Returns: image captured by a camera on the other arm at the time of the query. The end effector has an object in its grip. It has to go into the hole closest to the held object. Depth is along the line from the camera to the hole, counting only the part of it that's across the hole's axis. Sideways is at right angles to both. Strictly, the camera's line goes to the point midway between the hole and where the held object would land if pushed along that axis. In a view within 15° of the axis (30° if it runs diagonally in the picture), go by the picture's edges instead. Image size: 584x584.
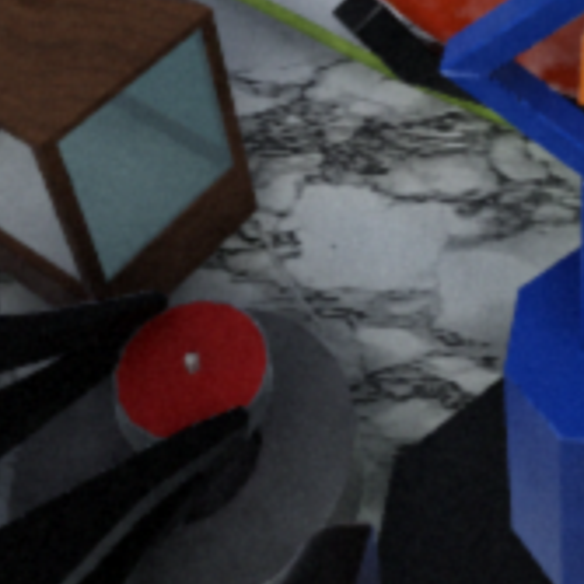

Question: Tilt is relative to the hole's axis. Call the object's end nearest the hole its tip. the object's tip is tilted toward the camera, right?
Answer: no

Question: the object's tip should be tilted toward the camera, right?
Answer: yes

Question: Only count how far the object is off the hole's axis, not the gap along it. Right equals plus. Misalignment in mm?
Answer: 6.6 mm

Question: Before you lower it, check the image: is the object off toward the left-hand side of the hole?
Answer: No

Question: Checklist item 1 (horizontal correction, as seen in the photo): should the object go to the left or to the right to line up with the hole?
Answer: Left

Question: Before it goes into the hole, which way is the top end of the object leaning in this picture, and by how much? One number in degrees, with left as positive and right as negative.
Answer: -4°

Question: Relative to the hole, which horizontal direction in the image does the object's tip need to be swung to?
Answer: Right
